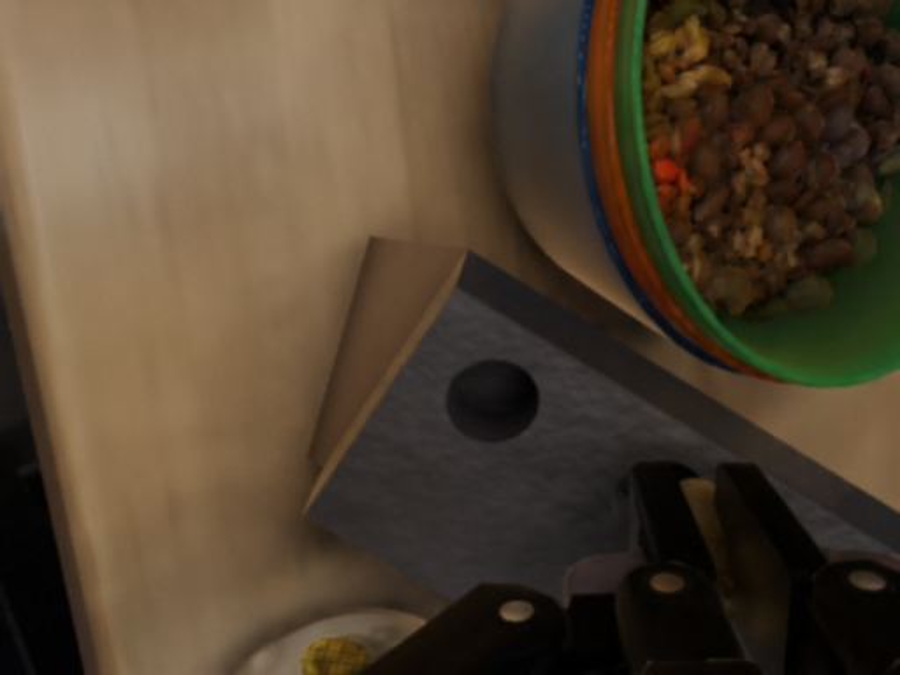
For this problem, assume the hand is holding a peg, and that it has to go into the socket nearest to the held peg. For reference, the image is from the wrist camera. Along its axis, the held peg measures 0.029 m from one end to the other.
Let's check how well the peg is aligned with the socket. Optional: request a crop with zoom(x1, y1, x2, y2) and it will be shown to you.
zoom(520, 340, 820, 640)
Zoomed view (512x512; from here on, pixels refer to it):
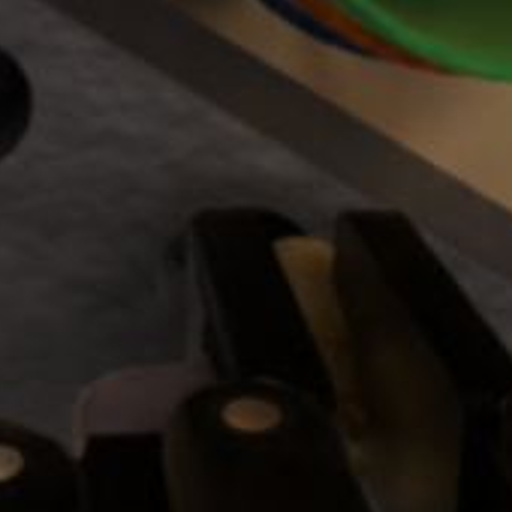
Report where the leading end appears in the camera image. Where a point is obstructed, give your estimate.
(292, 283)
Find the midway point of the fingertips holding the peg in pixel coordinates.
(292, 296)
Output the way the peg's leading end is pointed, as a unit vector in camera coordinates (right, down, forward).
[0.13, -0.49, 0.86]
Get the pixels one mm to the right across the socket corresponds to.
9.8
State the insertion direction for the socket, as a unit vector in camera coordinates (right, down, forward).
[0.14, -0.45, 0.88]
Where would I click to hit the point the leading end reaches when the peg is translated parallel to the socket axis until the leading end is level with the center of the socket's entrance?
(290, 268)
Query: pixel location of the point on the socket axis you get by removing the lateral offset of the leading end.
(237, 288)
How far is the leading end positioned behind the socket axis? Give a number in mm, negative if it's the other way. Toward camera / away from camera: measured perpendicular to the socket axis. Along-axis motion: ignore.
-0.3
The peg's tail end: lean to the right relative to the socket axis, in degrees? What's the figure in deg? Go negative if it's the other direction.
0.0
